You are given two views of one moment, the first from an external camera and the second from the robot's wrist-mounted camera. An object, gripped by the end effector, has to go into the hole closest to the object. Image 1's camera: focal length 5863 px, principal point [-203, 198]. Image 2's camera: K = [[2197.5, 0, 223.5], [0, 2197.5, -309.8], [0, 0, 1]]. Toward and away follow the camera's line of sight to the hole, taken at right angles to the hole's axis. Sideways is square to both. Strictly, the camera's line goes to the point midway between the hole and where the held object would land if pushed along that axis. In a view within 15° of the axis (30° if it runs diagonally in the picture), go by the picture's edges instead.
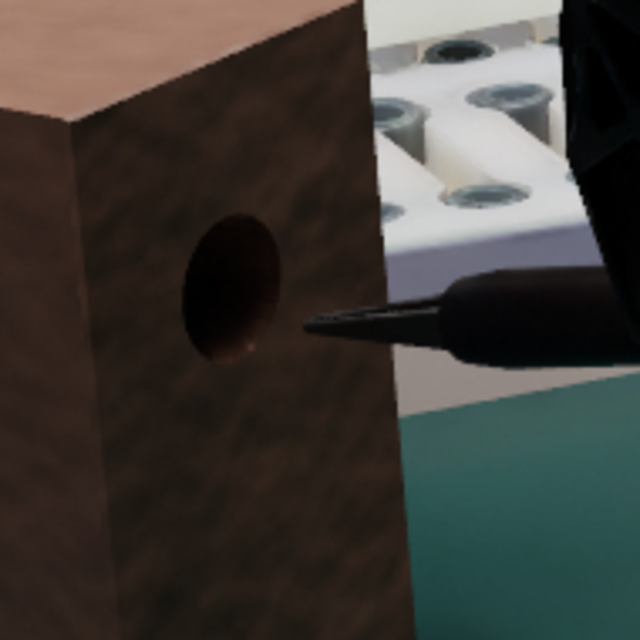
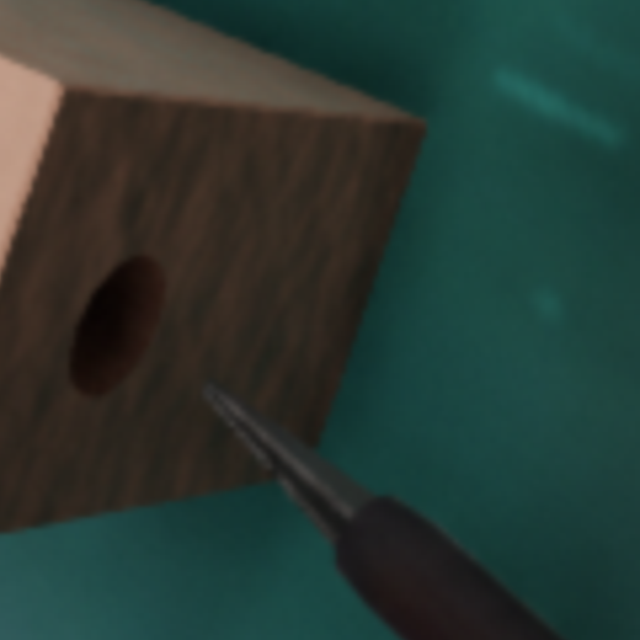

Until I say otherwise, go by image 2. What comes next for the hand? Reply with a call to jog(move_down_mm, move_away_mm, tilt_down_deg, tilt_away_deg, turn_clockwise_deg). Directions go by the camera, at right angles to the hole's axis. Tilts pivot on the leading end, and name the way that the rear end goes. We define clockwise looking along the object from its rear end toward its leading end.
jog(-0.9, -1.9, -11, 11, 0)

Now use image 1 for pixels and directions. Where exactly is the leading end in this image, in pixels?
[308, 325]

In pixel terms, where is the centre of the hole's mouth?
[232, 288]

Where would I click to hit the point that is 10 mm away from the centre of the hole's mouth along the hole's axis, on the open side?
[314, 305]

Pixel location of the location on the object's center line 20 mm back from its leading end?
[449, 320]

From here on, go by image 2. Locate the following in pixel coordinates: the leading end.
[207, 384]

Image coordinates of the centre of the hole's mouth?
[118, 326]

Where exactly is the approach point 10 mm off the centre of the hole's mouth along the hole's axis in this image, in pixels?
[202, 370]

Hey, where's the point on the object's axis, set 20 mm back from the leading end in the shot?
[347, 514]

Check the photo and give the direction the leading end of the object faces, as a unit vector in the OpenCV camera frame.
[-0.61, -0.33, 0.72]

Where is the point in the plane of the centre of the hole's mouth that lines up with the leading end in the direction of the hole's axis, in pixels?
[122, 339]

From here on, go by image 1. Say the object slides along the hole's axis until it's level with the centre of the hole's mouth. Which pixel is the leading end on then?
[224, 308]
